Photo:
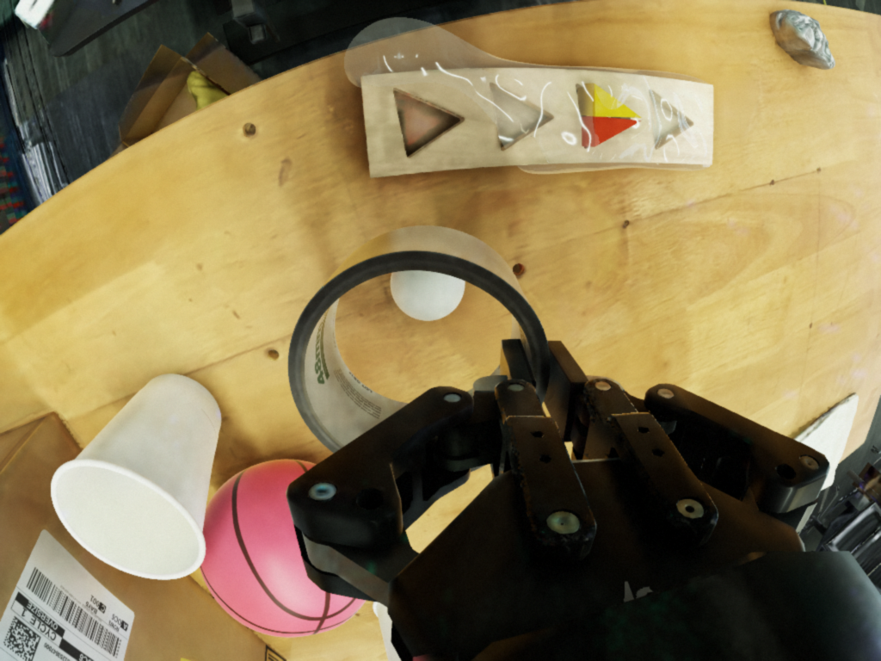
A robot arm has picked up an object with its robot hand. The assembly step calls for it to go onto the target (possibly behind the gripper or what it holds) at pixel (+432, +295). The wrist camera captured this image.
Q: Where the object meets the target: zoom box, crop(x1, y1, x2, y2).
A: crop(280, 120, 600, 440)
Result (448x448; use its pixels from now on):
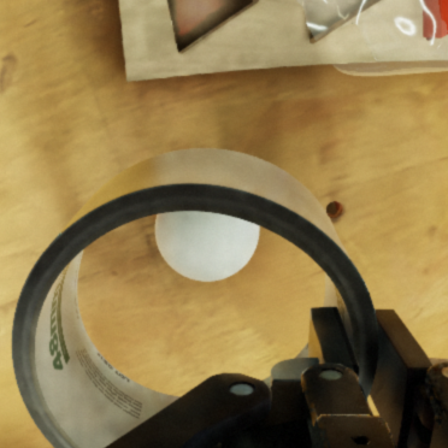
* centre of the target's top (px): [214, 246]
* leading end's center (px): [198, 289]
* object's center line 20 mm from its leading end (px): [194, 316]
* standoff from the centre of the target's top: 29.4 mm
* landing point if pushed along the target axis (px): [187, 256]
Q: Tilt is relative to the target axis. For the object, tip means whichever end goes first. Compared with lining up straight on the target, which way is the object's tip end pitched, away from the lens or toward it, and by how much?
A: Away from the lens, 5.5°
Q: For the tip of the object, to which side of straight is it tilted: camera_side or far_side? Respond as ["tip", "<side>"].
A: ["tip", "far_side"]
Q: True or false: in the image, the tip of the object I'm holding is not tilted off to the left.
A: True
